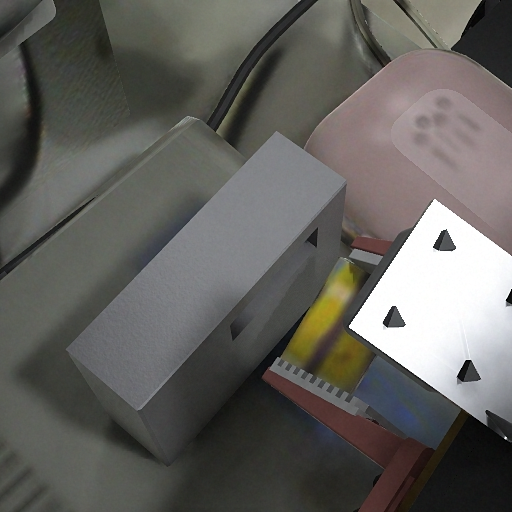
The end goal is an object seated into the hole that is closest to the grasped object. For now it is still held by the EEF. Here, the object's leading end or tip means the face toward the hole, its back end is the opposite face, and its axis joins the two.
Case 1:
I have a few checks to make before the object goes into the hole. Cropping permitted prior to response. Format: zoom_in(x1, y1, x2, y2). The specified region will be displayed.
zoom_in(200, 180, 400, 380)
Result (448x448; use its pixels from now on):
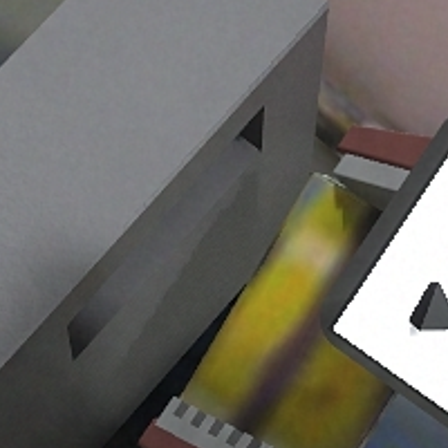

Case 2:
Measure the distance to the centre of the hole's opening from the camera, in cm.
27.0 cm

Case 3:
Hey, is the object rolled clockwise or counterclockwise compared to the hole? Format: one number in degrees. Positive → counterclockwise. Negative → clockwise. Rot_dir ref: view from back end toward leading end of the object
24

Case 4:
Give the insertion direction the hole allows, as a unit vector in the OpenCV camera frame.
[-0.76, -0.58, 0.29]

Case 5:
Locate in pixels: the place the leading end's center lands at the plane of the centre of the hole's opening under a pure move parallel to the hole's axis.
(170, 231)

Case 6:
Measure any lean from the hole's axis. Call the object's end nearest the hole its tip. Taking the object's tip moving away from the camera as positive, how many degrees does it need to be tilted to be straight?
4°

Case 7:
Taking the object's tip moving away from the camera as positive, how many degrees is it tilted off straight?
-4°

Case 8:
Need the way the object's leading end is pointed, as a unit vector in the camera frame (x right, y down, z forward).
[-0.84, -0.51, 0.22]

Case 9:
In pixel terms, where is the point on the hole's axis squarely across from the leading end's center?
(246, 293)

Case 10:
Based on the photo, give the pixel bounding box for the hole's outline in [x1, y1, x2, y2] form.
[66, 104, 264, 362]

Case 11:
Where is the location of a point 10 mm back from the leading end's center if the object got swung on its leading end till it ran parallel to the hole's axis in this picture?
(311, 338)

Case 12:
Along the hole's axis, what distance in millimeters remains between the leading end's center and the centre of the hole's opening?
12.8 mm

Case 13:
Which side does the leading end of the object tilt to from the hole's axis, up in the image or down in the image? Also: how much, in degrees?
Down, 6 deg

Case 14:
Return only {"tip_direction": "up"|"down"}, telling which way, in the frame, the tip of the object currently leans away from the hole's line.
{"tip_direction": "down"}

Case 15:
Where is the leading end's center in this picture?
(248, 290)

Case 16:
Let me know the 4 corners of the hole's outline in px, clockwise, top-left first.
(264, 104), (261, 151), (72, 362), (66, 323)

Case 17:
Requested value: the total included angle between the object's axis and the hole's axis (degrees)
7 deg
